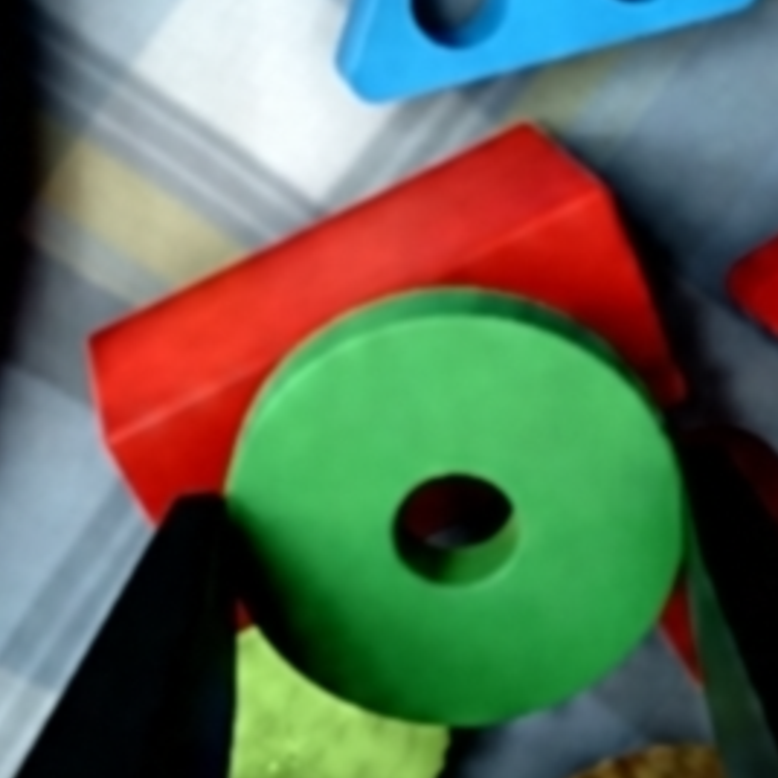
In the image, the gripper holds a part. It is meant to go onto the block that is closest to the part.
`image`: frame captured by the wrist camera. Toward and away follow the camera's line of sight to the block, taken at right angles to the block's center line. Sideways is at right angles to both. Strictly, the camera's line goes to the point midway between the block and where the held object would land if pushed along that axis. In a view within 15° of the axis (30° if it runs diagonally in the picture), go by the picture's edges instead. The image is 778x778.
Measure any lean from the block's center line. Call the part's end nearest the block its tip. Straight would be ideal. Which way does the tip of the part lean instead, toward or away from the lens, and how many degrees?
Away from the lens, 8°
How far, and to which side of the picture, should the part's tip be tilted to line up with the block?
13° to the left
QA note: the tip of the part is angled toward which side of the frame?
Right
